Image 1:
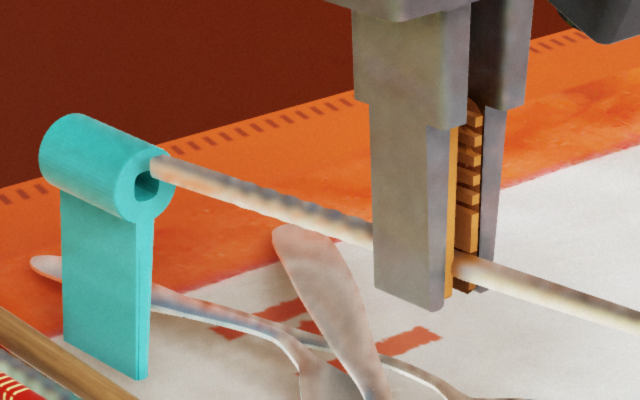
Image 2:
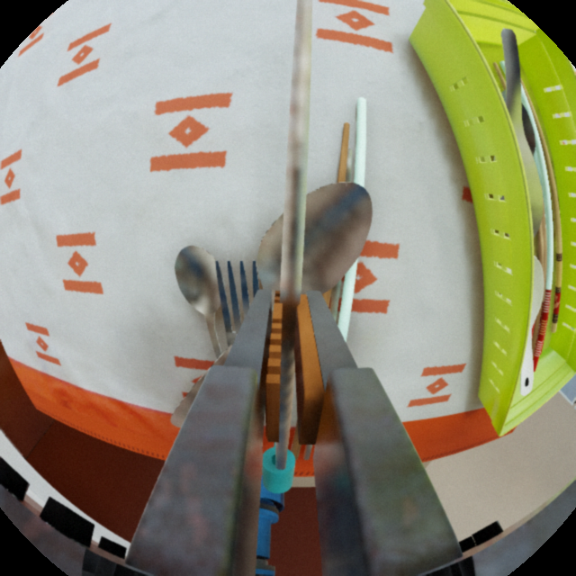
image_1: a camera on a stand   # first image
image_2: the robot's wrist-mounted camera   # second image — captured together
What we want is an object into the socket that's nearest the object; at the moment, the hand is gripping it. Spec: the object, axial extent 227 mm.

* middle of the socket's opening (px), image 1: (146, 185)
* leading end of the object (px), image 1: (157, 165)
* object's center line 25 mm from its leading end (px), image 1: (228, 189)
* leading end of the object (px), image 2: (280, 465)
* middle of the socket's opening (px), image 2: (278, 459)
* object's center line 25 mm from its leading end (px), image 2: (282, 443)
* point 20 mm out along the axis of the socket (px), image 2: (278, 440)
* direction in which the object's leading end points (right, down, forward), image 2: [-0.05, 0.90, 0.42]
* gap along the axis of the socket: 5.4 mm
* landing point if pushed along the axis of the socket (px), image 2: (280, 470)
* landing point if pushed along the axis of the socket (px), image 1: (142, 158)
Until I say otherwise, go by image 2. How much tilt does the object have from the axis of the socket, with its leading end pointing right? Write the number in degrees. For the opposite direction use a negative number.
0
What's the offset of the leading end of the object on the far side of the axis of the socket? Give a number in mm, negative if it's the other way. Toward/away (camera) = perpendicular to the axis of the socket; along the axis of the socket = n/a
-6.9
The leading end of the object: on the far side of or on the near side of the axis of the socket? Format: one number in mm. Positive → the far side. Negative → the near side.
-6.9
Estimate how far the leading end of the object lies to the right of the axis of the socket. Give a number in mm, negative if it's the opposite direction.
1.3
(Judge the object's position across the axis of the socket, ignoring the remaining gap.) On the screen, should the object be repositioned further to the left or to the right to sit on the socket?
It should be repositioned further to the left.
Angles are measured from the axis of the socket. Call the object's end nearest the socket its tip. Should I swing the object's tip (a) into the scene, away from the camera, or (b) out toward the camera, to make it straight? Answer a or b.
b
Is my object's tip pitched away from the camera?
Yes.
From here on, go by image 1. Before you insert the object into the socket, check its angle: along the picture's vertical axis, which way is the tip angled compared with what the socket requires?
Down
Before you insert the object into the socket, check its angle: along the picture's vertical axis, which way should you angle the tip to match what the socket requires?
Up
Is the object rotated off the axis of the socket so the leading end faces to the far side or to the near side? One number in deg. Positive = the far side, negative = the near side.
3
